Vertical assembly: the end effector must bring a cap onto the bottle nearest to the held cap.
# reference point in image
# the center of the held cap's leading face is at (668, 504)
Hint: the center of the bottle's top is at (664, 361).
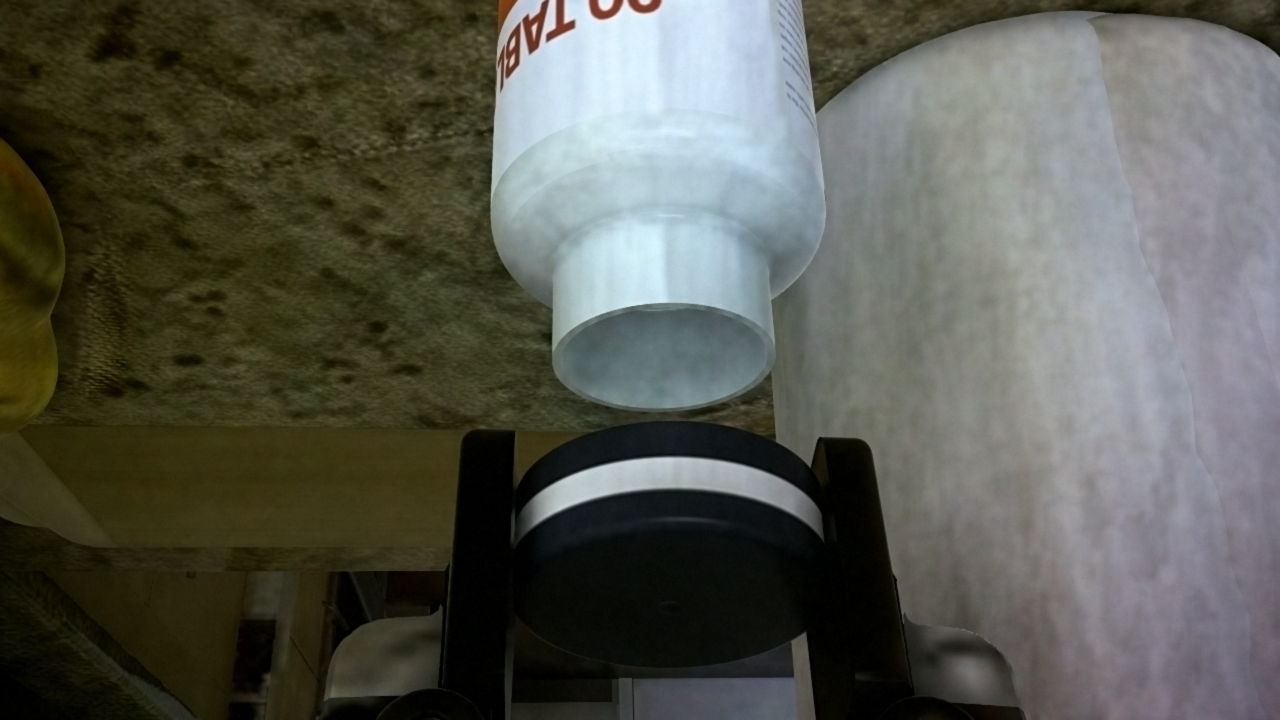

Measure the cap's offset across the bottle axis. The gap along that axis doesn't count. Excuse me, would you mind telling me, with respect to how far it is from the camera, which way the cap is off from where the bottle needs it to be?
Too near the camera

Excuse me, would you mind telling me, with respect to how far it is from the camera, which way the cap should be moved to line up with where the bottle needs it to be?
Farther from the camera
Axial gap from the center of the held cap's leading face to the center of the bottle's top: 23.1 mm
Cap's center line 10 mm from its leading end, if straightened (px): (671, 578)

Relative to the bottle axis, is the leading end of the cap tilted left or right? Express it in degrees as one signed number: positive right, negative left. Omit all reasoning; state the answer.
1

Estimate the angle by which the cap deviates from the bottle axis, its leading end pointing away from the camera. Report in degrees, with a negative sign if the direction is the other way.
8

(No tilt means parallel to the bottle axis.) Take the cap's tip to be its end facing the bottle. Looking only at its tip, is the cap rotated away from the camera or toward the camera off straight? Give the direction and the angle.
Away from the camera, 8°
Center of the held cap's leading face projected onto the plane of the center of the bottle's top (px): (662, 350)
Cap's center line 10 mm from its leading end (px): (669, 574)
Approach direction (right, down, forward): [-0.03, -0.87, 0.49]
